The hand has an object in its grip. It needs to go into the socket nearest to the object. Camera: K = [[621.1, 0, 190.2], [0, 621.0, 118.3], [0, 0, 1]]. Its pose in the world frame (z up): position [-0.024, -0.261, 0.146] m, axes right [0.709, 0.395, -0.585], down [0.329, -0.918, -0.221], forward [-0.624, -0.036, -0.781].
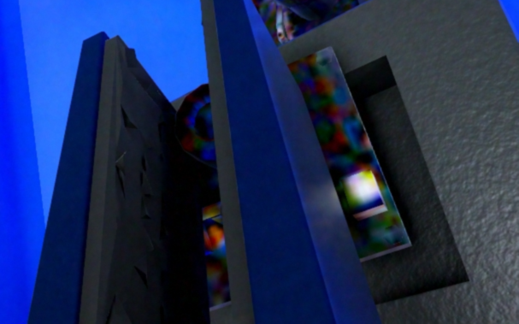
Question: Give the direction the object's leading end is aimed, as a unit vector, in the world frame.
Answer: [-0.12, -0.18, -0.98]

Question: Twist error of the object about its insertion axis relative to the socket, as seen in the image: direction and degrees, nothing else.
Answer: counterclockwise 3°

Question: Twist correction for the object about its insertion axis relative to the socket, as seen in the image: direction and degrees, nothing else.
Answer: clockwise 3°

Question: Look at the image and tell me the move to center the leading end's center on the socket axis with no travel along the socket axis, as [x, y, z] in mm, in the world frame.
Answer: [7.1, 0.1, 0.0]

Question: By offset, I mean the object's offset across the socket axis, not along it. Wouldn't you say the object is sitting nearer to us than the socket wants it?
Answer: No

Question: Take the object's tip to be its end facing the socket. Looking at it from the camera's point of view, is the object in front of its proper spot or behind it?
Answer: behind

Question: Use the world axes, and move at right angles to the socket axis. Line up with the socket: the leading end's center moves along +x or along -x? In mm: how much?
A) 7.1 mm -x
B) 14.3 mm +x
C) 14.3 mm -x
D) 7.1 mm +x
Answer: D

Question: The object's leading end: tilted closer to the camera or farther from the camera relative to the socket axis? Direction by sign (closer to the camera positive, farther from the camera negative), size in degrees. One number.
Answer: -8

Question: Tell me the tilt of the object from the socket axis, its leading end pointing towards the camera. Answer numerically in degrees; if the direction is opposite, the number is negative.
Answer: -8

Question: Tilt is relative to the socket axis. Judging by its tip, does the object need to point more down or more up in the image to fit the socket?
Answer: up

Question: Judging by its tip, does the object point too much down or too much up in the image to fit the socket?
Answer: down

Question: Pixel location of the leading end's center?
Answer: (269, 179)

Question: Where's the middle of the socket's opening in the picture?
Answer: (315, 198)

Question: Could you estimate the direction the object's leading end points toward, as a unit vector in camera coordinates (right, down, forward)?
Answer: [0.42, 0.34, 0.84]

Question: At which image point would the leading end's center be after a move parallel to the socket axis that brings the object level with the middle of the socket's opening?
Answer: (283, 183)
